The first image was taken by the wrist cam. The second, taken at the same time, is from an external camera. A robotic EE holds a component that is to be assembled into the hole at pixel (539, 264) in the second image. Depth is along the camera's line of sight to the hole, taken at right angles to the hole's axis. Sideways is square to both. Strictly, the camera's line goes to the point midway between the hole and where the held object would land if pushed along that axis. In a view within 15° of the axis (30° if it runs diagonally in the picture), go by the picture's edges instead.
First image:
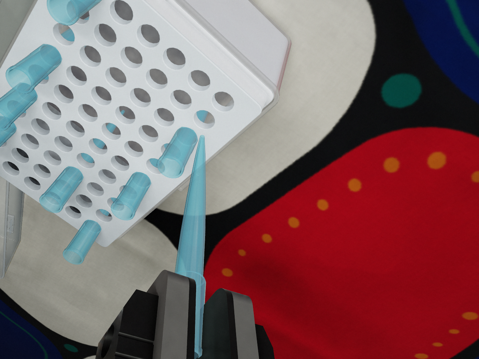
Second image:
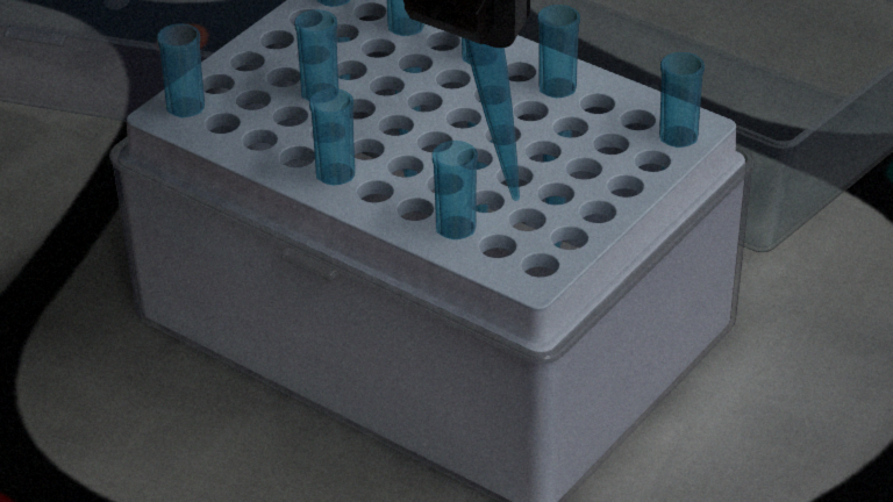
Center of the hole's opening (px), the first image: (222, 102)
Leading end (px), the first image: (202, 136)
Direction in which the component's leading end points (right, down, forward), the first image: [0.01, -0.74, 0.67]
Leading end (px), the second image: (516, 198)
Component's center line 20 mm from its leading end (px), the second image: (502, 132)
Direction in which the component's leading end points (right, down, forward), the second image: [0.15, 0.62, 0.77]
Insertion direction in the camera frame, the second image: [0.02, 0.77, 0.64]
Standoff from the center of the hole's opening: 15.1 mm
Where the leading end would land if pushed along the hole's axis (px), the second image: (515, 256)
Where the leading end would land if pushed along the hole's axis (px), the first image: (213, 112)

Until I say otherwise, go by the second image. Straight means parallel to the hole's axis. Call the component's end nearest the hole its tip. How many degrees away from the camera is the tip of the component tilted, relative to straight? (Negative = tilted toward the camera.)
12°

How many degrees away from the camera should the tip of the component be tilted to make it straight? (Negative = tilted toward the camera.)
-12°

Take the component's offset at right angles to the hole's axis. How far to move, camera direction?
2.6 mm toward the camera.

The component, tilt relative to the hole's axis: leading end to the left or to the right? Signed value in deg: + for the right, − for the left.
+7

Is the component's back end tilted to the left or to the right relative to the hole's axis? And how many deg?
7 degrees left

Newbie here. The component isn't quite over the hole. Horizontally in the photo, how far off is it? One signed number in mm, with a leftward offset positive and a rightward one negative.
+4.9 mm

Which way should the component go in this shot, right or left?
It should go right.

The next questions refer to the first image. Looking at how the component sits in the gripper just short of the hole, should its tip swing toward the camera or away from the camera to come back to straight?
Its tip should swing 4° away from the camera.

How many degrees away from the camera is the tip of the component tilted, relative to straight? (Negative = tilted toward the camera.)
-4°
